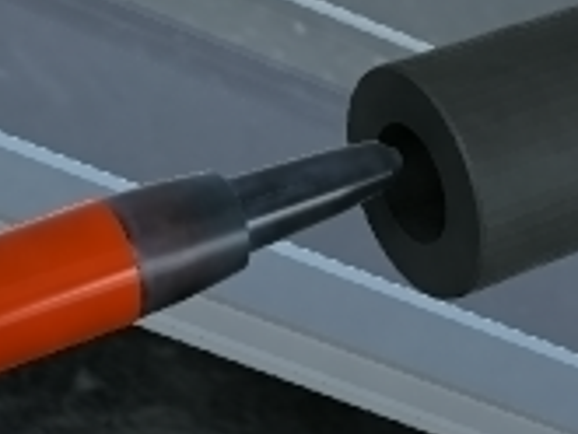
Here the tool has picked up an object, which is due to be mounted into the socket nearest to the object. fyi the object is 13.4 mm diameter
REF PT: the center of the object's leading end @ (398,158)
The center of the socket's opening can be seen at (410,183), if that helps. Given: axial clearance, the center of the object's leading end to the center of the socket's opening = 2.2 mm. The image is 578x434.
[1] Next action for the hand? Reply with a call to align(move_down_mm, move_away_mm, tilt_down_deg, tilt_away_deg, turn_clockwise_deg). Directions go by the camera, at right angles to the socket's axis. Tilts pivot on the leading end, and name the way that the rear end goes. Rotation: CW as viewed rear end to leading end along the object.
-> align(3.1, 3.5, -1, 1, 0)
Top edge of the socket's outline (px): (389,123)
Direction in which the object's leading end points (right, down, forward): [0.85, -0.22, 0.48]
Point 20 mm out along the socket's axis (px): (258,236)
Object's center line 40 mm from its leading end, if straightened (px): (76,268)
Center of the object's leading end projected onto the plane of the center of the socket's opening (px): (414,152)
